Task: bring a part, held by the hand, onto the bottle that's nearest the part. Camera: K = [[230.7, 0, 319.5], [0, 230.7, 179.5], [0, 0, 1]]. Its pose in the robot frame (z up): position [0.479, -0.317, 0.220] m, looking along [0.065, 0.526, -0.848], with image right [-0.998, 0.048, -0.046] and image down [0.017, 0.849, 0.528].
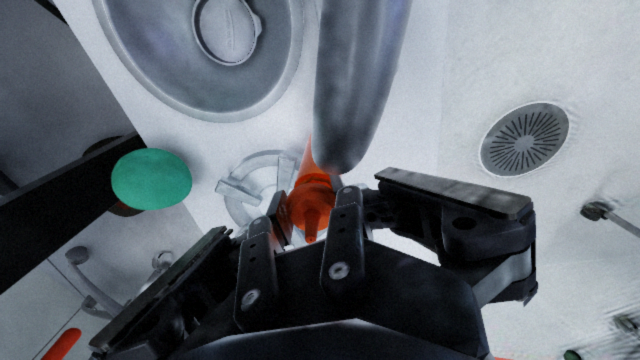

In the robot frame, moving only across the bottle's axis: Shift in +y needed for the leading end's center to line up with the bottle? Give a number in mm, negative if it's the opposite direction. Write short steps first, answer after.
Move right ≈ 2.2 mm, along [-0.99, 0.15, 0.00]
Move away from the camera ≈ 2.8 mm, along [0.15, 0.99, 0.00]
y: 2.2 × 0.15 + 2.8 × 0.99 = 3.1 mm
So: 3.1

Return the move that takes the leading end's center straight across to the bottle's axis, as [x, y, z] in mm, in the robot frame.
[-1.8, 3.1, 0.0]

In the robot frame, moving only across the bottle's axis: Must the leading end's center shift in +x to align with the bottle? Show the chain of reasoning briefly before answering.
Move right ≈ 2.2 mm, along [-0.99, 0.15, 0.00]
Move away from the camera ≈ 2.8 mm, along [0.15, 0.99, 0.00]
x: 2.2 × -0.99 + 2.8 × 0.15 = -1.8 mm
So: no

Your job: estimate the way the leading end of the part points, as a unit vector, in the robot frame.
[0.09, -0.01, -1.00]

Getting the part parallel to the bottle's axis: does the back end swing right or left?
left

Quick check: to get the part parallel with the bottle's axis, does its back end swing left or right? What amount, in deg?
left, 5°
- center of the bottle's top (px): (316, 195)
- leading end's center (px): (312, 204)
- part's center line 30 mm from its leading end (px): (313, 237)
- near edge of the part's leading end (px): (314, 181)
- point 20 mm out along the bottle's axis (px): (314, 213)
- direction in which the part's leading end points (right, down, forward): [-0.04, -0.53, 0.85]
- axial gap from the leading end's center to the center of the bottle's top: 13.7 mm
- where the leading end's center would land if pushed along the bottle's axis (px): (313, 192)
